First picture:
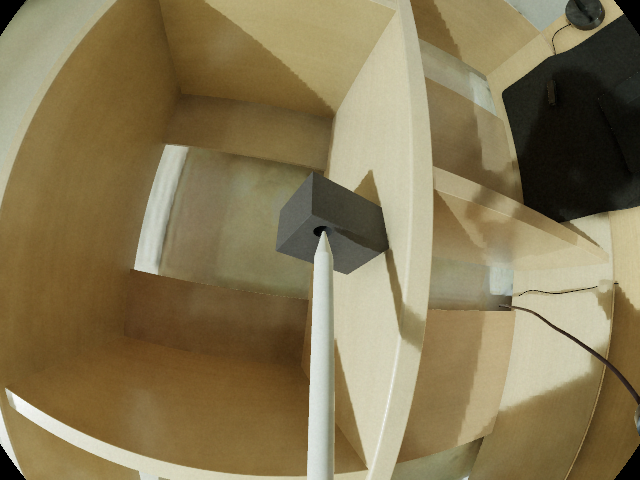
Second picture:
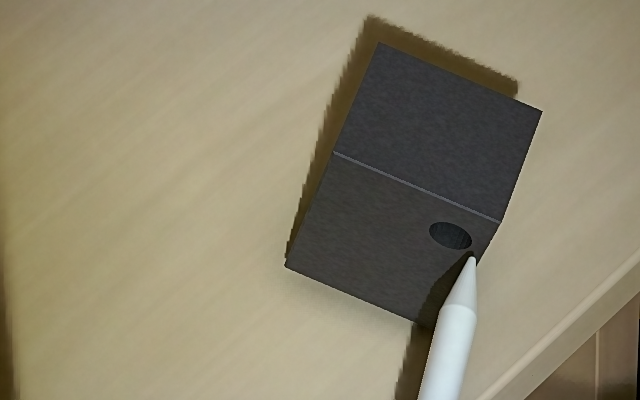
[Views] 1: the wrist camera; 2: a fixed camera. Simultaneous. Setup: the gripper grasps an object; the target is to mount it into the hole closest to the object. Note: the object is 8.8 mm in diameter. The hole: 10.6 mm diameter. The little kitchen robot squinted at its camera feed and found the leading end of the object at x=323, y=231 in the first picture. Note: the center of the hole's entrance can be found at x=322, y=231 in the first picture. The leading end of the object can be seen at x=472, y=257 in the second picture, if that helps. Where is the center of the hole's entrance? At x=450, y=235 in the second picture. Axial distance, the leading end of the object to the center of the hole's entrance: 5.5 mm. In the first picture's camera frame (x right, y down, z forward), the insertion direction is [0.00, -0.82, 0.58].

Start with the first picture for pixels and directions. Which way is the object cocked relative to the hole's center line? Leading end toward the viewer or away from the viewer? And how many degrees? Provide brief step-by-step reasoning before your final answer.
If it were straight, the object would be seen about 53° from end-on
It's seen about 46° from end-on
Its tail end leans 53 - 46 = 7° toward the viewer, so its leading end points away from the viewer
=> 7 degrees away

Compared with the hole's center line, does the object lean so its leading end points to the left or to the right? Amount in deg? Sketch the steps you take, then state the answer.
Leading end at x=323, y=231
50 mm back along its center line: x=323, y=321
If it were straight, that would be at x=324, y=326
The difference has a component of 1.5 px to the left
At about 2.42 px/mm, that's 1.5 / 2.42 = 0.6 mm
Its tail end leans asin(0.6 / 50) = 1° that way, so its leading end points to the right
=> 1 degree right

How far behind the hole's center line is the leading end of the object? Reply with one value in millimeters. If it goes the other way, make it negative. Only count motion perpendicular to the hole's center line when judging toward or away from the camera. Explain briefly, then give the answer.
The first picture: leading end at x=323, y=231, hole at x=322, y=231
The second picture: leading end at x=472, y=257, hole at x=450, y=235
Let g be the gap along the axis, d the offset away from the first picture's camera, and s the offset to the right in the first picture
s ≈ 0.6 mm
In the first picture it looks 0.0 mm out along the axis: 0.8 g + 0.6 d = 0.0
In the second picture it looks 6.6 mm across the axis (right is positive): -0.86 d + 0.51 s = 6.6
Solving: g = 5.5 mm, d = -7.3 mm
=> -7.3
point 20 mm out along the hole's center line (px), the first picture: x=322, y=263
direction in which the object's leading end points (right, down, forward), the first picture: [0.02, -0.74, 0.67]
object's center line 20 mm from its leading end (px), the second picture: x=455, y=326
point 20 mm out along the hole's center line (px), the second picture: x=424, y=304
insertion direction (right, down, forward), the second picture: [0.33, -0.78, 0.53]
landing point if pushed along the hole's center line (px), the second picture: x=479, y=239
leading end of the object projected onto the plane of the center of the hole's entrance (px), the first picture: x=323, y=223

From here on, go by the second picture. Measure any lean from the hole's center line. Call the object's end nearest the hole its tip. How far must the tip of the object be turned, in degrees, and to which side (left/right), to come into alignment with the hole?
5 degrees, right

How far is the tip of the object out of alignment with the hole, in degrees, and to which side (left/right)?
5 degrees, left
